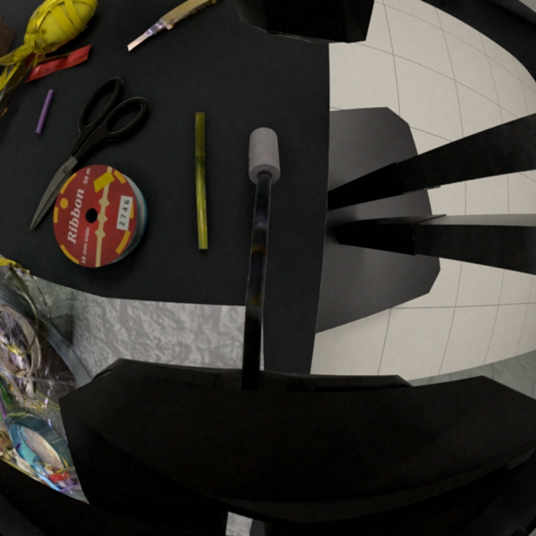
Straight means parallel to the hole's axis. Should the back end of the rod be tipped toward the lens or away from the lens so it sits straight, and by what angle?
Toward the lens, 3.1°
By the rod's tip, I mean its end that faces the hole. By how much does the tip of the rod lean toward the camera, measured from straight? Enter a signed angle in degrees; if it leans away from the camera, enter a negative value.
3.1°
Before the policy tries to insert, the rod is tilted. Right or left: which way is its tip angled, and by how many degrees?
Right, 4.3 degrees
